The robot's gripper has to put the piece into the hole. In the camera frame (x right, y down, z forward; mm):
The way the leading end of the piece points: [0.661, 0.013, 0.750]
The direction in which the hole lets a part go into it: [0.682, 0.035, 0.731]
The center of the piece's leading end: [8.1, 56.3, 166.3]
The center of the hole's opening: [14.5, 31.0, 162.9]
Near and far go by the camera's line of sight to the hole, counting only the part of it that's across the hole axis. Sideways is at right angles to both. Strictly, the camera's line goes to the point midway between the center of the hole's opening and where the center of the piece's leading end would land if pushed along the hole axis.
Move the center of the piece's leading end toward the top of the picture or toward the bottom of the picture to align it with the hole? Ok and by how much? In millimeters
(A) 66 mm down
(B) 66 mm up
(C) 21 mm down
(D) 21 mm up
D

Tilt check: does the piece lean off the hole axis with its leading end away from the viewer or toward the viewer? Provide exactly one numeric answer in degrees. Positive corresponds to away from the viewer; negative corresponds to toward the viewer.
+1

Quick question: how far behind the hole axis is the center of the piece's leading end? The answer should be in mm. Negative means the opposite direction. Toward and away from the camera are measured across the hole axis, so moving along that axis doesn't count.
+16

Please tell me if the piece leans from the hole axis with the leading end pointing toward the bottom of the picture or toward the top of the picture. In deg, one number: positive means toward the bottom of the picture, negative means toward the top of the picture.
-2
